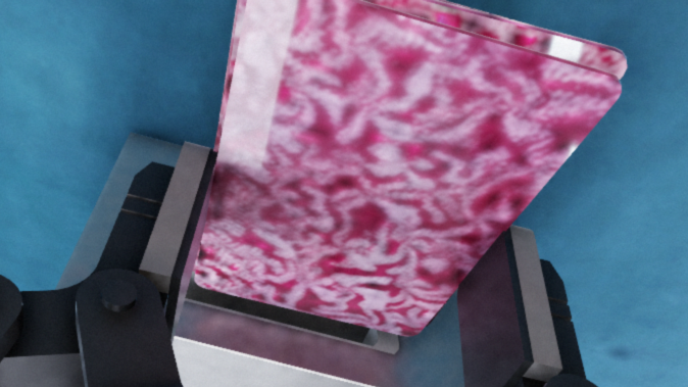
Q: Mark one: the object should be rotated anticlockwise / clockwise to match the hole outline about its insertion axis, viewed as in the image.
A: clockwise
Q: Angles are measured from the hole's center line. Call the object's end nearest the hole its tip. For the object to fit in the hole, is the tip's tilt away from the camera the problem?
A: Yes
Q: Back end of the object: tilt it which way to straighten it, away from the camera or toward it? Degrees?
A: Away from the camera, 6.0°
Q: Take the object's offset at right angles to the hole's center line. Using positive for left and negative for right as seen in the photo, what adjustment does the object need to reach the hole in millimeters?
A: +11 mm
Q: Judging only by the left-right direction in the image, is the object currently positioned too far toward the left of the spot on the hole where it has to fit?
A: No
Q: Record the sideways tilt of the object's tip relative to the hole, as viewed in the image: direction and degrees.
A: Left, 1.8°
